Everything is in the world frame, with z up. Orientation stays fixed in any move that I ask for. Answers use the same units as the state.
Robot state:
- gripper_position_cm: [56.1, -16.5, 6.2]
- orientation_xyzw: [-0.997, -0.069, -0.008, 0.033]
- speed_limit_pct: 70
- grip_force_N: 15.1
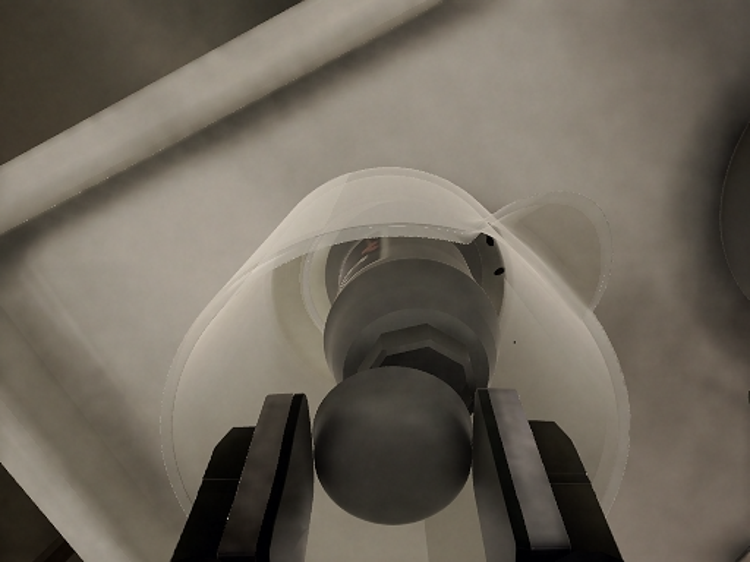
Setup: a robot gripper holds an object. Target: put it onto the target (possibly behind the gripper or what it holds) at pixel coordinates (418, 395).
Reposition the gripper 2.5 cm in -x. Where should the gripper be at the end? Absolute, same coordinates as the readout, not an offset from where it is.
[53.6, -16.5, 6.2]

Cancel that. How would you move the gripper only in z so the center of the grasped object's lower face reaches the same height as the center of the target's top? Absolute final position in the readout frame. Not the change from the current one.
[56.1, -16.5, 5.5]
